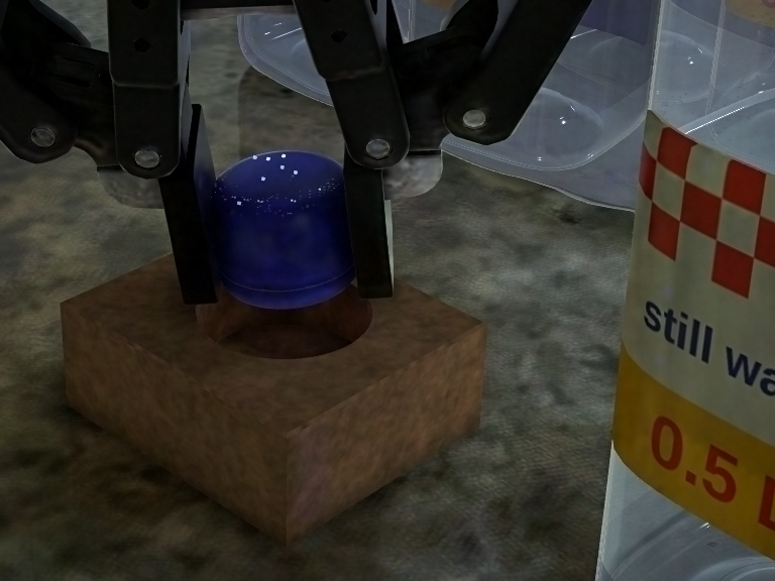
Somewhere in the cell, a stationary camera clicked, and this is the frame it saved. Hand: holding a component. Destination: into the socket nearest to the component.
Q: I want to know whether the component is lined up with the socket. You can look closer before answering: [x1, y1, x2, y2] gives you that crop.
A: [70, 110, 430, 470]
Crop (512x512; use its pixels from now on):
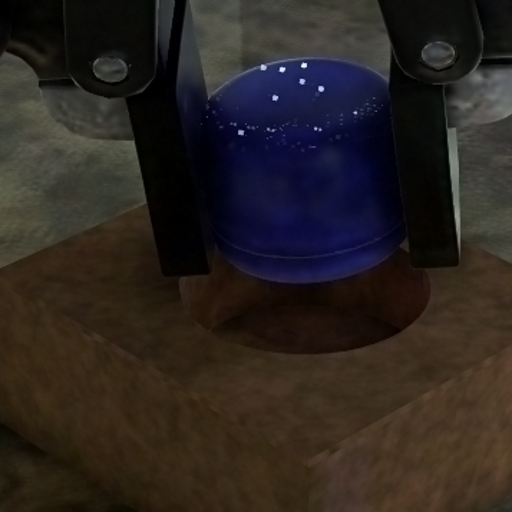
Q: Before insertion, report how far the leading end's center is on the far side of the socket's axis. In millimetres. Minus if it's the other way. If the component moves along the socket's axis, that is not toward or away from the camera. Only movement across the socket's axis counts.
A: 7
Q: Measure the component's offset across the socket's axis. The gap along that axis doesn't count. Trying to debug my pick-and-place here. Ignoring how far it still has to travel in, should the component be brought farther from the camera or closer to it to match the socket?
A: Closer
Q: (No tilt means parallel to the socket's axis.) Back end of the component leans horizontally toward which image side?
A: Left
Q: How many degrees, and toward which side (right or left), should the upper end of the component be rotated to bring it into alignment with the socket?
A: 5° to the right
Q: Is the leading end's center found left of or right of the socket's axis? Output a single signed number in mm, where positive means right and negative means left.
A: 1
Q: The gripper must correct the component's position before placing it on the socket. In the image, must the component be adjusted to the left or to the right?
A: To the left
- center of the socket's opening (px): (304, 286)
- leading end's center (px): (314, 234)
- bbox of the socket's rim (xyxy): [178, 224, 430, 354]
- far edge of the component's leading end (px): (314, 186)
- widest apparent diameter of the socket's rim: 252 px
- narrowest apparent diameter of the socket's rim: 129 px
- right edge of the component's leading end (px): (412, 227)
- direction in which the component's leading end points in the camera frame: [0.06, 0.85, 0.52]
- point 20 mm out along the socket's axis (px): (305, 165)
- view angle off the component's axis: 60°
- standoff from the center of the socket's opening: 5 mm
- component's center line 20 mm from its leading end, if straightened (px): (315, 113)
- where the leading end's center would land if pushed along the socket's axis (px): (313, 262)
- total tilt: 5°
